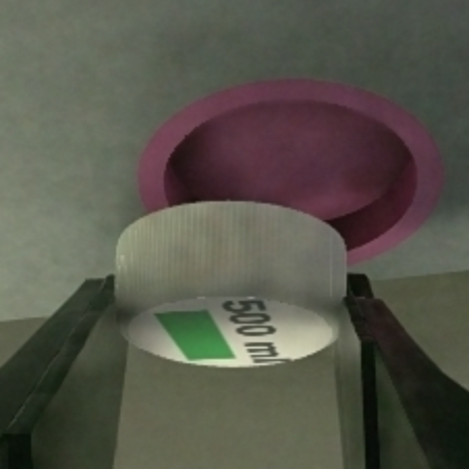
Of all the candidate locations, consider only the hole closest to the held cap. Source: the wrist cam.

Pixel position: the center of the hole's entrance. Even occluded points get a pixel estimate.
[290, 188]

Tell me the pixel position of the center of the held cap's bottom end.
[231, 253]

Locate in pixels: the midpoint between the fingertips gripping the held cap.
[230, 268]

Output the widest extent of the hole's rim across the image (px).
254

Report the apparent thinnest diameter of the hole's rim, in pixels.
160

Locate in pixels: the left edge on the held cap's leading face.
[117, 253]

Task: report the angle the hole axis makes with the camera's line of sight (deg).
51

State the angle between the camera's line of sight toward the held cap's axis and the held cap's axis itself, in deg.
66

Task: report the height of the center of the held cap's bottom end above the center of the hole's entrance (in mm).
10.1

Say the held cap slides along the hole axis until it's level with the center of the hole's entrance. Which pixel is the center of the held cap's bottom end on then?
[232, 198]

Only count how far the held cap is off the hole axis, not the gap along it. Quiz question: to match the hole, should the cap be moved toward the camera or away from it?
Toward it

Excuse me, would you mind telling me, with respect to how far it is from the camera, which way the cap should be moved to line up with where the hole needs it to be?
Nearer the camera

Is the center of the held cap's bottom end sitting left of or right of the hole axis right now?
Left

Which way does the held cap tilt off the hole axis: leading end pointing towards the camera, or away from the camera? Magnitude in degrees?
11° towards
